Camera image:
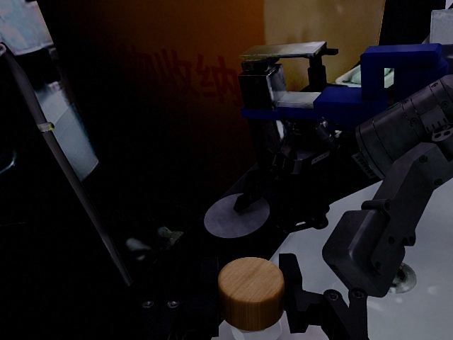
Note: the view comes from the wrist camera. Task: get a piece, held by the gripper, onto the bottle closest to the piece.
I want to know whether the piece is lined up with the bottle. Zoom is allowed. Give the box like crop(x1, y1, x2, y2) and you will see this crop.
crop(180, 240, 280, 340)
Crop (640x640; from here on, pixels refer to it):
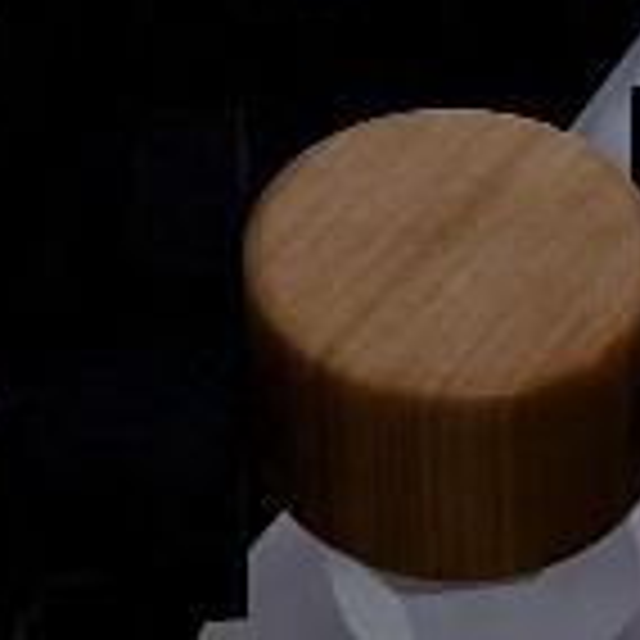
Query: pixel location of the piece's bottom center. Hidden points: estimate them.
[456, 418]
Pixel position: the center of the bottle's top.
[461, 446]
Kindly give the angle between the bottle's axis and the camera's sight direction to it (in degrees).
37
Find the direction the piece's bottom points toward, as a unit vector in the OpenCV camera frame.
[0.05, 0.91, 0.41]
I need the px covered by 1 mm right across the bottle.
13.7
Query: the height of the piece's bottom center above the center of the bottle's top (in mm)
3
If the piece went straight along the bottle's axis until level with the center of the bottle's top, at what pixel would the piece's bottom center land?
[466, 447]
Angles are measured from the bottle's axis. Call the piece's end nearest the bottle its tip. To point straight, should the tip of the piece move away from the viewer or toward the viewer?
away
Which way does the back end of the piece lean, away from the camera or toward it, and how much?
Away from the camera, 6 degrees.
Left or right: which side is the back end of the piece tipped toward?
Right
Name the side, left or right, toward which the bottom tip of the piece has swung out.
left
